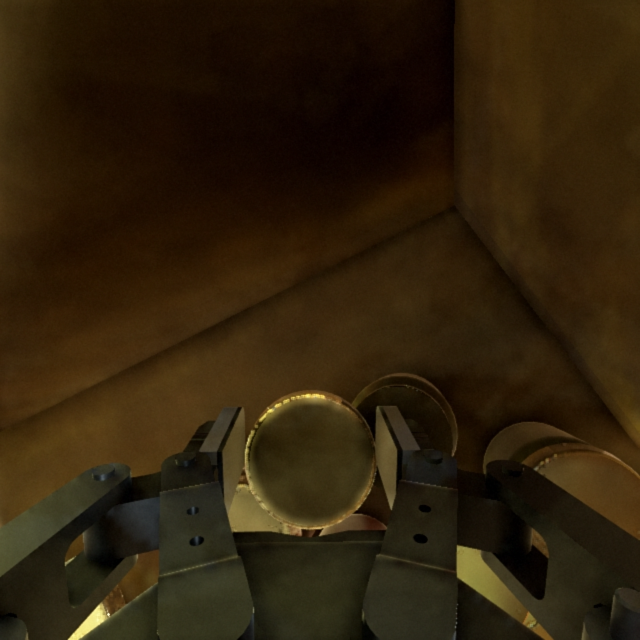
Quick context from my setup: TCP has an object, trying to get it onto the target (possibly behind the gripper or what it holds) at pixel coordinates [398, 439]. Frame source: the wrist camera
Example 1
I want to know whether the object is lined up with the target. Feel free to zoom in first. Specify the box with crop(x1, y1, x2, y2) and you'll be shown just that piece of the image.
crop(140, 230, 530, 620)
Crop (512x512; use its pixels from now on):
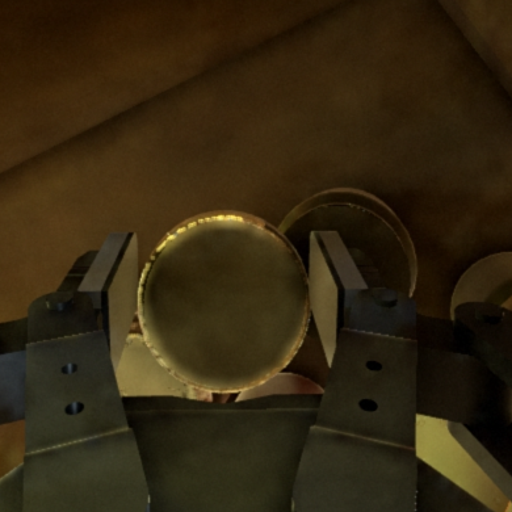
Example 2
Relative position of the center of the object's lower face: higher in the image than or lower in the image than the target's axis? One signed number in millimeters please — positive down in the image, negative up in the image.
4.9
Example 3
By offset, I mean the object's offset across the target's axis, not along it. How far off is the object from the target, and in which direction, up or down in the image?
4.9 mm down
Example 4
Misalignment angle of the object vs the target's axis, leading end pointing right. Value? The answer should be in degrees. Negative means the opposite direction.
-13
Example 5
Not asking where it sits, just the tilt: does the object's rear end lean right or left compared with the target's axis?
right
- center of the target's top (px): (339, 275)
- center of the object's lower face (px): (224, 295)
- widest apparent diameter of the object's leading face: 175 px
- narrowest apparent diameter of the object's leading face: 168 px
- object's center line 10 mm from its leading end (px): (224, 301)
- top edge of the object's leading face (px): (224, 209)
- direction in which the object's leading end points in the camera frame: [-0.01, 0.16, 0.99]
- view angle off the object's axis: 9°
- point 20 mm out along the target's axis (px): (336, 288)
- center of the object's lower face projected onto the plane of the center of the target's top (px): (234, 286)
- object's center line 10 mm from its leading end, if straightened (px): (216, 303)
